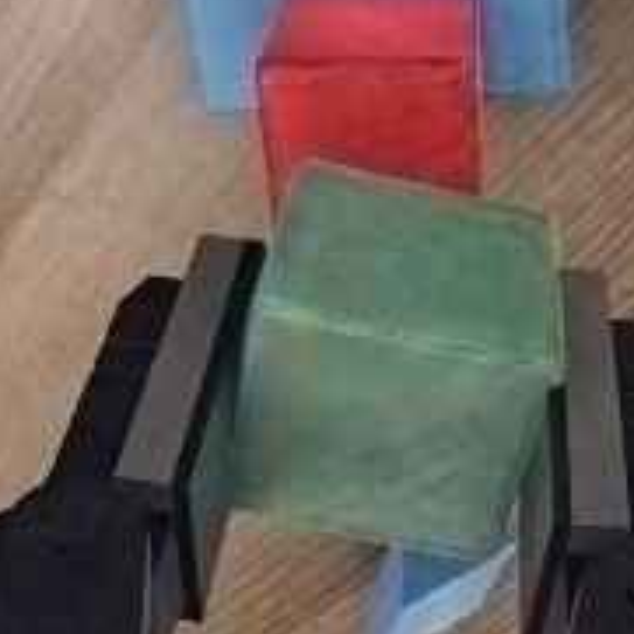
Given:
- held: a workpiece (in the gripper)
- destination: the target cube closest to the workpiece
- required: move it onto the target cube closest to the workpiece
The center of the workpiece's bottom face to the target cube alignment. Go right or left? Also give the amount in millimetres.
6 mm left

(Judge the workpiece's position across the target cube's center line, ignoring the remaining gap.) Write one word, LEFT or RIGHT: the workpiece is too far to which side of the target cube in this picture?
RIGHT

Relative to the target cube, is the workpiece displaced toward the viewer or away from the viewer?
Away from the viewer

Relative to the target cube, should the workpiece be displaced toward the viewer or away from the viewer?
Toward the viewer

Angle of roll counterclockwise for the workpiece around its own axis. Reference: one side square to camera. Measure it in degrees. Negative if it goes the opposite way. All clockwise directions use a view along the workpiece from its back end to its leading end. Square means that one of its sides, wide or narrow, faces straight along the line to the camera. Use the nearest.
-7

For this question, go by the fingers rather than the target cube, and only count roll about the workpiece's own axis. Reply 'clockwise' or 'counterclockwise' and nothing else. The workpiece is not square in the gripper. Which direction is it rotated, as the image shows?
clockwise

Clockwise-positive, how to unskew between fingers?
-9°

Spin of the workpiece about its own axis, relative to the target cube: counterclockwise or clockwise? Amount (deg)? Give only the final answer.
15° clockwise

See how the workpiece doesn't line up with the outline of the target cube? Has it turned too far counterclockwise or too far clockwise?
clockwise
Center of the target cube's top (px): [369, 162]
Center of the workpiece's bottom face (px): [402, 284]
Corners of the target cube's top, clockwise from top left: [251, 68], [479, 67], [480, 249], [270, 247]
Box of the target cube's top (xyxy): [251, 67, 480, 249]
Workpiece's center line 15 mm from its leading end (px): [392, 364]
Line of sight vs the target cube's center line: 32°
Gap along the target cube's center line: 23 mm
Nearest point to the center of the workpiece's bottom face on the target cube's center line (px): [353, 264]
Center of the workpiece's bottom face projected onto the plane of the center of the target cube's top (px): [412, 180]
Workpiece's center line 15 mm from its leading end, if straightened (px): [393, 366]
